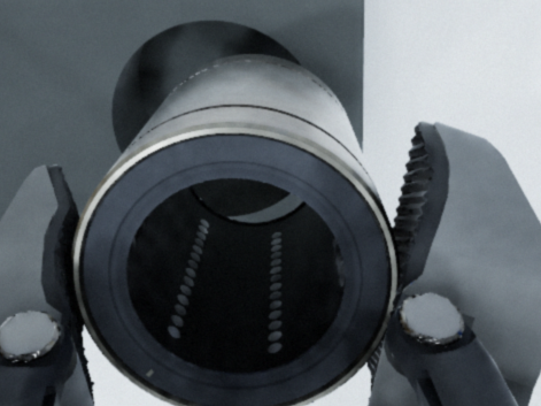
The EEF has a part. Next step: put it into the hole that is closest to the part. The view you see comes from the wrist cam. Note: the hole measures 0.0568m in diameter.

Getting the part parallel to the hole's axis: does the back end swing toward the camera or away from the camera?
Away
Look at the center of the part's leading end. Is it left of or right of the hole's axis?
Right
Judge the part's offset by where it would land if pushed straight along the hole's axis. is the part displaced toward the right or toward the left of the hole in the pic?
toward the right
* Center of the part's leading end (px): [252, 157]
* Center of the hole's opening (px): [216, 126]
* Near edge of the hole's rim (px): [239, 24]
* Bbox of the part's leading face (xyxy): [150, 54, 354, 249]
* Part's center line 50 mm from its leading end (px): [241, 235]
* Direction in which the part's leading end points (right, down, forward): [0.01, -0.37, 0.93]
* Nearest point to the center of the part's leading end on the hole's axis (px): [210, 148]
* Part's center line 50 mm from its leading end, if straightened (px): [231, 274]
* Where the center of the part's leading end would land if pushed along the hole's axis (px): [256, 135]
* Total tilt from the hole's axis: 10 deg
